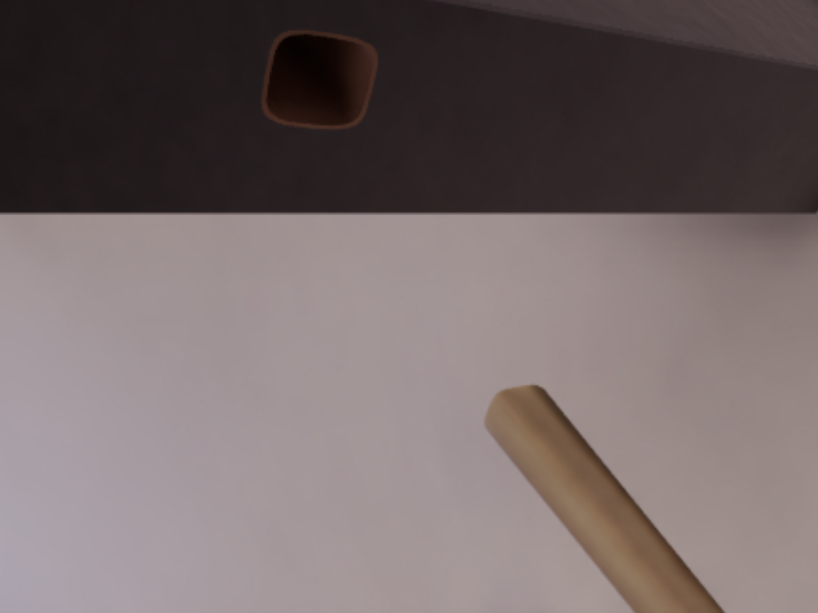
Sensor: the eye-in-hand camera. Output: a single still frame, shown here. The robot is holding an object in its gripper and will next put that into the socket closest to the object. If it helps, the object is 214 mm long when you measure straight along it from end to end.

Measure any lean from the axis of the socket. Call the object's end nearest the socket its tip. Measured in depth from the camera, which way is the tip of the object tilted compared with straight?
Toward the camera
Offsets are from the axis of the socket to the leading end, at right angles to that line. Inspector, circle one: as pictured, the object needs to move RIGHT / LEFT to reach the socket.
Right
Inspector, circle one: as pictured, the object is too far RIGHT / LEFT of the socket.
Left
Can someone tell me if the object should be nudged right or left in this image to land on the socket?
It should be nudged right.
